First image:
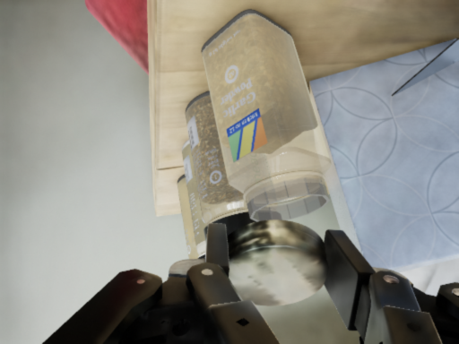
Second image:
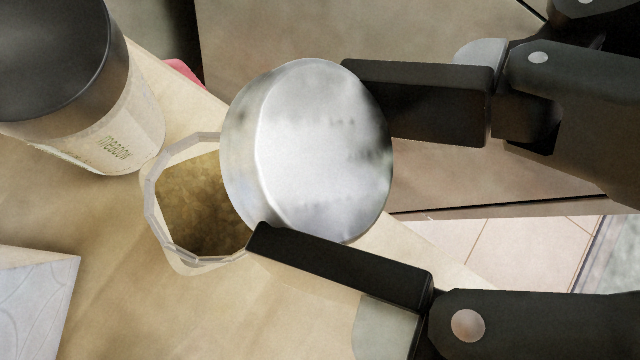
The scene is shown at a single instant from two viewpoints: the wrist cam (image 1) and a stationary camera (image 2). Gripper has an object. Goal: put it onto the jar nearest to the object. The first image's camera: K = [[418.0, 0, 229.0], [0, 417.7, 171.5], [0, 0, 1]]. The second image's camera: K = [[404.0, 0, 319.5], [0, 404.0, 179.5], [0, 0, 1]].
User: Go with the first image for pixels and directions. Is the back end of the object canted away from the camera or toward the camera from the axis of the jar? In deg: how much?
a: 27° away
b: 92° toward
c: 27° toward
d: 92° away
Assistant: c

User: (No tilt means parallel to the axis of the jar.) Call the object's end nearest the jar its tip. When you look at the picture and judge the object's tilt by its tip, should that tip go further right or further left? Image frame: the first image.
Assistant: The tip should go further left.

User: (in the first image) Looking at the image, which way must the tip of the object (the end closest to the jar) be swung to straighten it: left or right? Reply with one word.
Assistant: left

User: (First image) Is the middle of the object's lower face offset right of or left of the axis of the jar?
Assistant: left

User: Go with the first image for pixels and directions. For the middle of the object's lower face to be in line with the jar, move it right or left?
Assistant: right

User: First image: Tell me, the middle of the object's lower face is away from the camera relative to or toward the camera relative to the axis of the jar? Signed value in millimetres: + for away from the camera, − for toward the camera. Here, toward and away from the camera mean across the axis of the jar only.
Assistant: -18.8

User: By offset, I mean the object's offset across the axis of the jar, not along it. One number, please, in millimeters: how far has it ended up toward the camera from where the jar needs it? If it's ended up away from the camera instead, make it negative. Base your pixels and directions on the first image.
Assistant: +18.8 mm
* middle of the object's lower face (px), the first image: (271, 254)
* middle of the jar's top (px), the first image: (289, 209)
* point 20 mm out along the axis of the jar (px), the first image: (299, 250)
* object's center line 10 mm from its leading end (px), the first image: (273, 275)
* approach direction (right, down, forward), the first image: [-0.18, -0.91, 0.38]
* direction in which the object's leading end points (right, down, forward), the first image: [-0.01, -0.67, 0.74]
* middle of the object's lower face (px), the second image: (302, 158)
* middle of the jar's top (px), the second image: (214, 195)
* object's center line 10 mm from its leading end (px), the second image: (329, 153)
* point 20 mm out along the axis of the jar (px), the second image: (212, 189)
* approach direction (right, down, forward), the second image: [-0.23, 0.12, 0.97]
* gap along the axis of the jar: 22.3 mm
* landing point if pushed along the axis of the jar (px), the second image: (288, 171)
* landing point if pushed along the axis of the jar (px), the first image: (260, 204)
